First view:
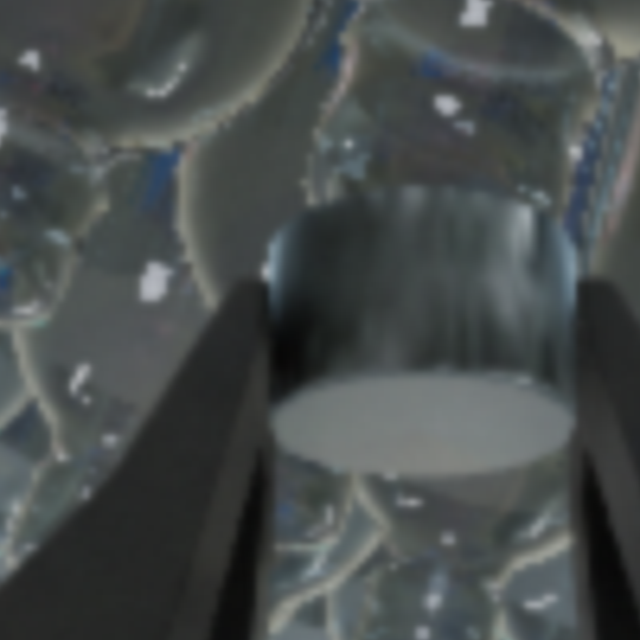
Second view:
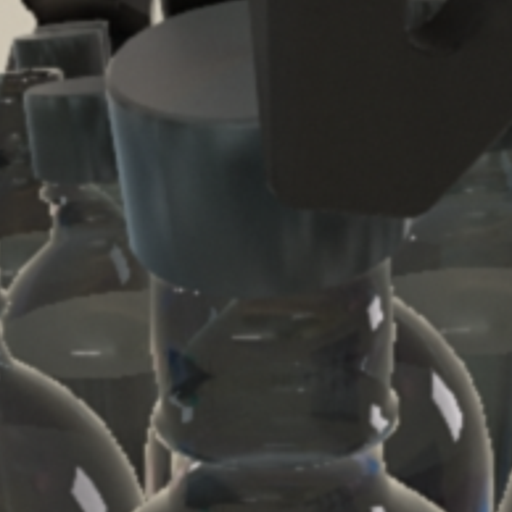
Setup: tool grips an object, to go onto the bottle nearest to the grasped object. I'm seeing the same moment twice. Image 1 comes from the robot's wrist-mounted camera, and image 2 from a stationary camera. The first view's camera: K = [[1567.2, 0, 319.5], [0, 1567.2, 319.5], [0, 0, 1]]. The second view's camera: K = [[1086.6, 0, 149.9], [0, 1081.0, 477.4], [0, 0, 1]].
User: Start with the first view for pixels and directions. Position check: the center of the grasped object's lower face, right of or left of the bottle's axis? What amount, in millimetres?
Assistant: Right, 0.5 mm
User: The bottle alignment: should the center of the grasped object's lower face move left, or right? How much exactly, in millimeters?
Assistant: Left, 0.5 mm
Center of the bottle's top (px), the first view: [427, 216]
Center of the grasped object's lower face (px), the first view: [420, 257]
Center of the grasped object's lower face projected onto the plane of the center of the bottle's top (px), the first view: [432, 217]
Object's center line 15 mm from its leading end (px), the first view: [421, 409]
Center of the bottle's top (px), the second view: [268, 263]
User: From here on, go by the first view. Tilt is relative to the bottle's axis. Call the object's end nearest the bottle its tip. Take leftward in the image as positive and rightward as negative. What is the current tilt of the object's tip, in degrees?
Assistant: 15°
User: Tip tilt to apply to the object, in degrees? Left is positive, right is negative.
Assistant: -15°
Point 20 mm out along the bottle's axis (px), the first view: [372, 400]
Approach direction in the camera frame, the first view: [0.27, -0.84, 0.46]
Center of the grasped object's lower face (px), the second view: [267, 219]
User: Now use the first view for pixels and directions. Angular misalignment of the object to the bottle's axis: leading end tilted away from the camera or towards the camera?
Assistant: Towards
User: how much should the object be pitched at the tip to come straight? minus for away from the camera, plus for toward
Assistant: -4°
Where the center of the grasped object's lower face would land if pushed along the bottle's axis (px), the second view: [269, 264]
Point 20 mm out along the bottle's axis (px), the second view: [259, 55]
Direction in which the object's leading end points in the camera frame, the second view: [0.13, 0.73, 0.67]
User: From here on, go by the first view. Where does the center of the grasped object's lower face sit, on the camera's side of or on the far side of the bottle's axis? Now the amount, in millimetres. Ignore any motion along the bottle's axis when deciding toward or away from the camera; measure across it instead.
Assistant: Camera's side, 0.1 mm
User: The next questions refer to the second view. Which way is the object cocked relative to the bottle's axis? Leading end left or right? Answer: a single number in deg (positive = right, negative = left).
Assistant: +1
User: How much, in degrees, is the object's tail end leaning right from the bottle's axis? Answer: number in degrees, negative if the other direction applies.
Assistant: -1
